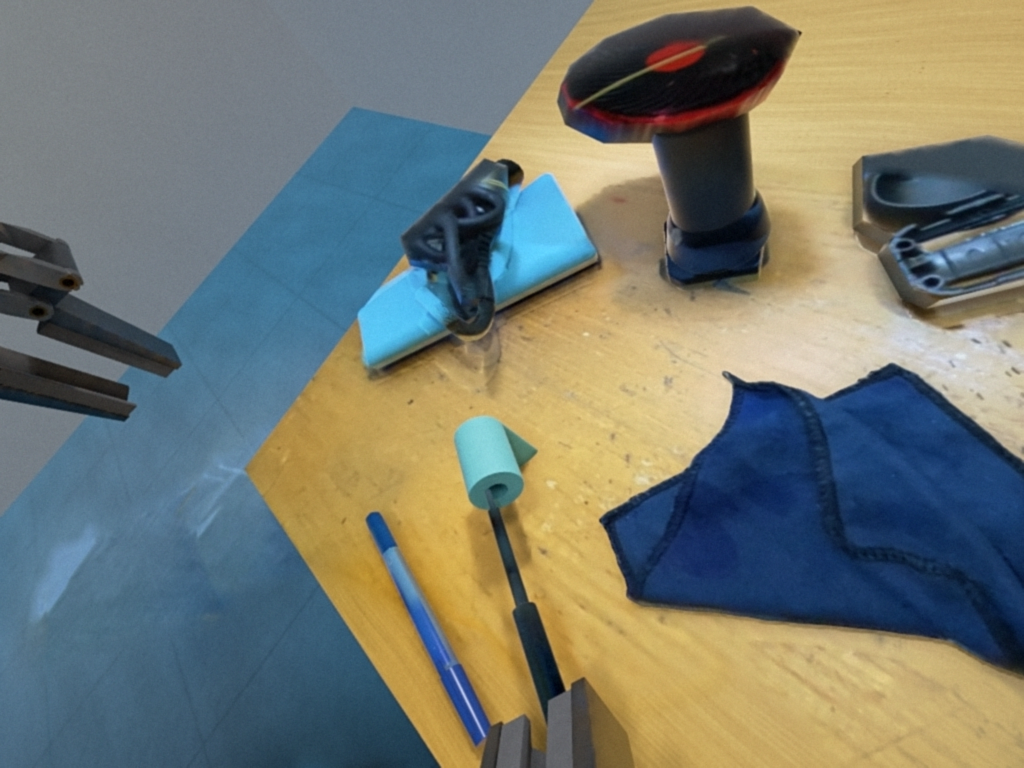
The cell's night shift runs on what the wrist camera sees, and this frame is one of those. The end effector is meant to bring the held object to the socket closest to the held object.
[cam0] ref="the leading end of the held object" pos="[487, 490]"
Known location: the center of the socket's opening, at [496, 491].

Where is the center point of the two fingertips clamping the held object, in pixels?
[557, 740]

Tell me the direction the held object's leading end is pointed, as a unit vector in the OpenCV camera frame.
[-0.30, -0.66, 0.69]

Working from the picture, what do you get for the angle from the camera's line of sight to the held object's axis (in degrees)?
58 degrees

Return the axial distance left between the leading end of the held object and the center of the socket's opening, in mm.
2 mm

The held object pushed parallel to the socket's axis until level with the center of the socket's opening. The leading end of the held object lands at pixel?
[486, 488]

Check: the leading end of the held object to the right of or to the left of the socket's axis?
Left

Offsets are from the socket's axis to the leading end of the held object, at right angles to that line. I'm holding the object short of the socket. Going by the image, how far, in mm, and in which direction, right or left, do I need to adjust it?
3 mm, right

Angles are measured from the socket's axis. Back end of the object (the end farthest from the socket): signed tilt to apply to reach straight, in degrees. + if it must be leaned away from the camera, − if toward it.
-5°

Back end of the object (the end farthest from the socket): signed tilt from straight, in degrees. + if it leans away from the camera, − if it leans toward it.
5°

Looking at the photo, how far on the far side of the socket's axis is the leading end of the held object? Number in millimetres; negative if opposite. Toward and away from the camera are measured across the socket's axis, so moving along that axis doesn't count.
-4

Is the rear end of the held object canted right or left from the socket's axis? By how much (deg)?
Right, 1 degree
